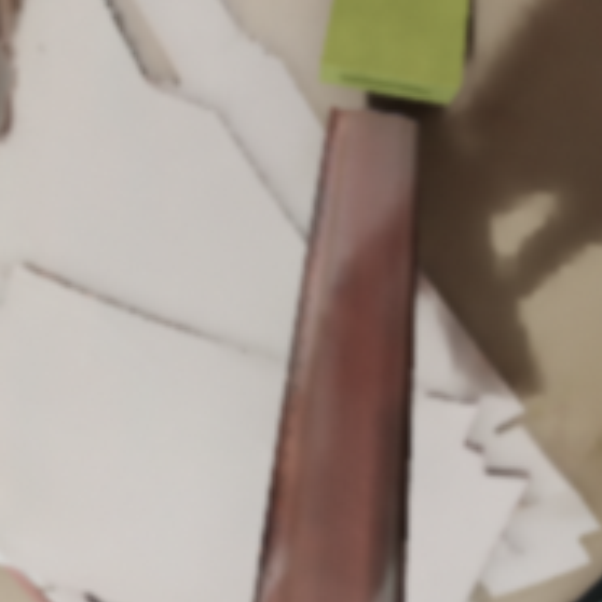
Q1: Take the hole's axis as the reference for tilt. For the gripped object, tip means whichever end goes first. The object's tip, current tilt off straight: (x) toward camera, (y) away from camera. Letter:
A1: y
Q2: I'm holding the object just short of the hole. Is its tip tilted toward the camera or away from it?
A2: Away from the camera.
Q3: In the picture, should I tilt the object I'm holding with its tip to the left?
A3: No
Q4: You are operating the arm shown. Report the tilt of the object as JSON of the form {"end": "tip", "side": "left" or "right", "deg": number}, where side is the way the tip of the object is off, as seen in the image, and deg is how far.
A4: {"end": "tip", "side": "left", "deg": 2}
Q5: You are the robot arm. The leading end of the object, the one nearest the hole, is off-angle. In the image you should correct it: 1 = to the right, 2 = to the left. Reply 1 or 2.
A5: 1
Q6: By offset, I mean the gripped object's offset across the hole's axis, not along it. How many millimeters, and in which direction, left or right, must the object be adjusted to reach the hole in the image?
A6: 3 mm, right
